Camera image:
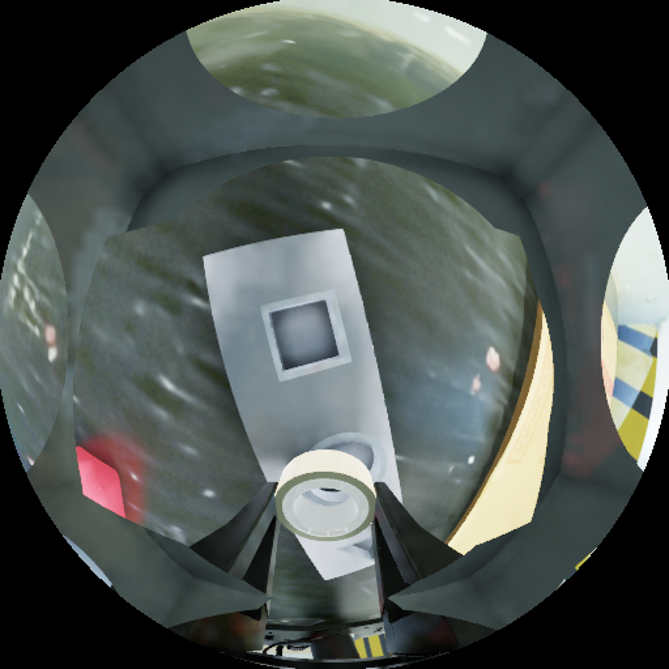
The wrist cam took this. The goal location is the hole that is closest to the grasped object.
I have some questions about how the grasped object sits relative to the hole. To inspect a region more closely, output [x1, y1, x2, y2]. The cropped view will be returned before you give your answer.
[220, 370, 430, 580]
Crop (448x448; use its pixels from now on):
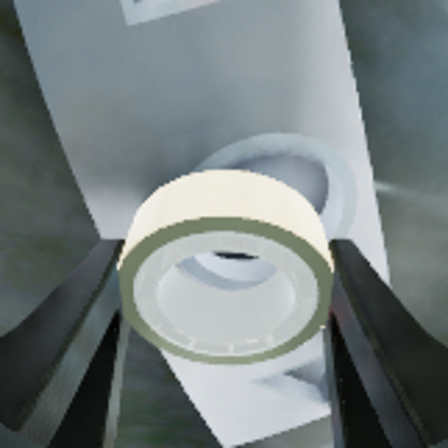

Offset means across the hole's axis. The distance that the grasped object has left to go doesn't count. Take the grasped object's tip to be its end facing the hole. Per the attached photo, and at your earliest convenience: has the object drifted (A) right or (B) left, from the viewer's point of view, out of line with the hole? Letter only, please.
B

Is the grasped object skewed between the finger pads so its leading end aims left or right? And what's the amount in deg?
0°

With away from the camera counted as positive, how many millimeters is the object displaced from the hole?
-11 mm

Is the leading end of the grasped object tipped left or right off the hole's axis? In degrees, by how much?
Right, 13°

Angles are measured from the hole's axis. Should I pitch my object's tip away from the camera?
No.
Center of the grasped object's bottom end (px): (227, 250)
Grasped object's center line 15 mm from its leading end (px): (225, 293)
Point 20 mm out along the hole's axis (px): (292, 264)
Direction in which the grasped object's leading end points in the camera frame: [-0.01, 0.01, 1.00]
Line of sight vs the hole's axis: 37°
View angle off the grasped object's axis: 37°
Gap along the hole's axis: 19 mm
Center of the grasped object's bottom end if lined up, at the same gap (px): (290, 261)
